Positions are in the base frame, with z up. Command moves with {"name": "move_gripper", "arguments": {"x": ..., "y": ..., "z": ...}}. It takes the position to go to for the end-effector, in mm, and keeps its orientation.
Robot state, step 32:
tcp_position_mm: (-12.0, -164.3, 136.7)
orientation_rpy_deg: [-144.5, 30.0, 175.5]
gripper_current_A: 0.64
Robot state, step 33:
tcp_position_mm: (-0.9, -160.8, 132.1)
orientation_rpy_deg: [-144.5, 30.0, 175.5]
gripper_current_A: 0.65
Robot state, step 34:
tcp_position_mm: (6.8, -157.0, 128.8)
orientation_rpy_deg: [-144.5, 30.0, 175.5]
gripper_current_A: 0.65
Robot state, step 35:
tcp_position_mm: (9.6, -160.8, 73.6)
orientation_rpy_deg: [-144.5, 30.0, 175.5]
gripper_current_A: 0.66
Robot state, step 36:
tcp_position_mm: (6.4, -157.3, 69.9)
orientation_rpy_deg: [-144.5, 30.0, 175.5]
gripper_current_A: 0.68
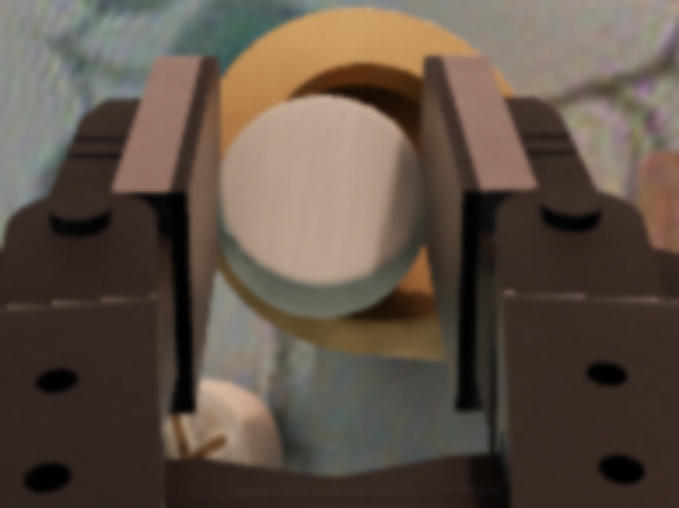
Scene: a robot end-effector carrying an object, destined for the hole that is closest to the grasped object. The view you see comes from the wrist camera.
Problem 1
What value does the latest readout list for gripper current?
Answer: 0.68 A
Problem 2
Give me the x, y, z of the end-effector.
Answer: (6.4, -157.3, 69.9)
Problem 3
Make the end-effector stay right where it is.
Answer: {"name": "move_gripper", "arguments": {"x": 6.4, "y": -157.3, "z": 69.9}}
